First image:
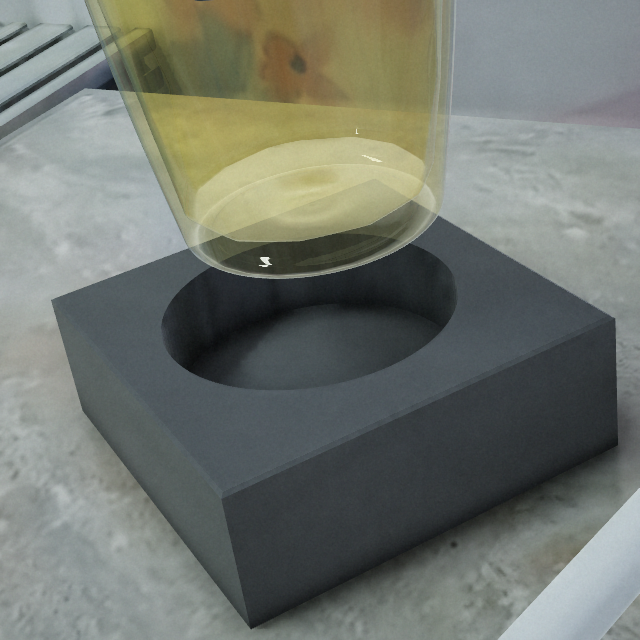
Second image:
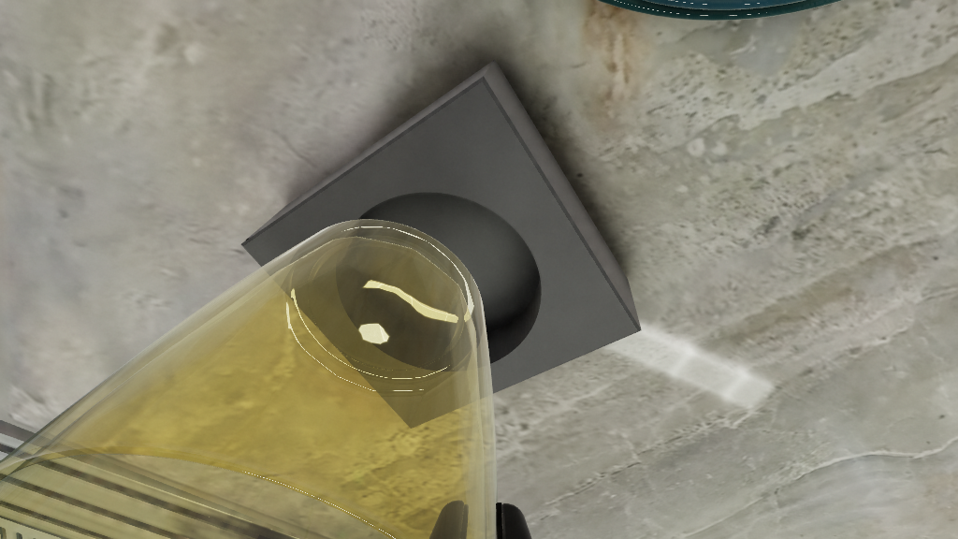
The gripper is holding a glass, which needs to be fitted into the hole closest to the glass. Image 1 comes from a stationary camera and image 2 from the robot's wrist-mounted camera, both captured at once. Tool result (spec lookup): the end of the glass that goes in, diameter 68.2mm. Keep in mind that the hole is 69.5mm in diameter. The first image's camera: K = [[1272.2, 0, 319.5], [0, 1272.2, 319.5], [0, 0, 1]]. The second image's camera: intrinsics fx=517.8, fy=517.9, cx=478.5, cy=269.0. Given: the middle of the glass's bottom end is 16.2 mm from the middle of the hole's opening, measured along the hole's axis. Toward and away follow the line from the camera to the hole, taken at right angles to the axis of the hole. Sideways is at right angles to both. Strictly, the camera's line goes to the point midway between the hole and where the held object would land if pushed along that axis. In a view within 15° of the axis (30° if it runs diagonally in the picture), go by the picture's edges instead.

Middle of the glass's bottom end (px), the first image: (313, 216)
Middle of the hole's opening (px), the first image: (308, 304)
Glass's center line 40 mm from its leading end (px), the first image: (285, 53)
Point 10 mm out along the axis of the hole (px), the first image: (302, 267)
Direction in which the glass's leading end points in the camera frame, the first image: [0.15, 0.84, 0.51]
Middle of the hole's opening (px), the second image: (436, 290)
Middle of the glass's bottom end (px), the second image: (385, 308)
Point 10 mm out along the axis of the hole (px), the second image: (430, 306)
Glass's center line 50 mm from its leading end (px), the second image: (325, 432)
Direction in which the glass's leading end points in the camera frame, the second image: [0.11, -0.49, 0.86]
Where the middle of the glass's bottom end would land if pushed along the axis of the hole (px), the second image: (398, 281)
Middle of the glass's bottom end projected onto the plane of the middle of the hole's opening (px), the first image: (323, 276)
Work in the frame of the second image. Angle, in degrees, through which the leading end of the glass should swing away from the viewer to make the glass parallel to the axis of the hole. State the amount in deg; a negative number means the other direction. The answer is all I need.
1
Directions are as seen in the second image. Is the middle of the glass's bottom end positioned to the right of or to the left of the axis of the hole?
Left
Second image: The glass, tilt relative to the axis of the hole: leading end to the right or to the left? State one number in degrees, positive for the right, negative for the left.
-1
